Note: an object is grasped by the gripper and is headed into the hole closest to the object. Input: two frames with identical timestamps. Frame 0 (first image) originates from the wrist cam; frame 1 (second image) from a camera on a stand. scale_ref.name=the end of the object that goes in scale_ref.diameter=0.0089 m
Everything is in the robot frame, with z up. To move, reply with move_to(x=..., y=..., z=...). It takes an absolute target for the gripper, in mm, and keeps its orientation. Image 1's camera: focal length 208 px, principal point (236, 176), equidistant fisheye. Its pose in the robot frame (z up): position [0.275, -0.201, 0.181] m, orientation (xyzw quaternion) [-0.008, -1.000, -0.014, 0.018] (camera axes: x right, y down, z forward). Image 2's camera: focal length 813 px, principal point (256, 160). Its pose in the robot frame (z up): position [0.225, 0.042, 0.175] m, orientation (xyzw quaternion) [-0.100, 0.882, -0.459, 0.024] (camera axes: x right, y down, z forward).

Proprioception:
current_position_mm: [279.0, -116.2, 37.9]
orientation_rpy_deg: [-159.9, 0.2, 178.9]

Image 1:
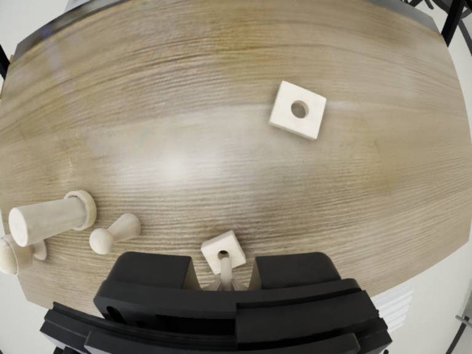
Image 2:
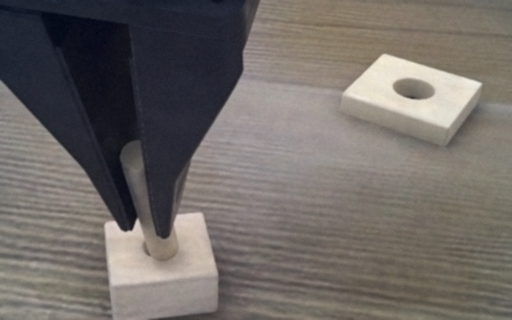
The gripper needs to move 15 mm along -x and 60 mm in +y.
move_to(x=264.0, y=-56.2, z=37.9)
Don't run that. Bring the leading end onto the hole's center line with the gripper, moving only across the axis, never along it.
move_to(x=281.4, y=-119.7, z=37.9)
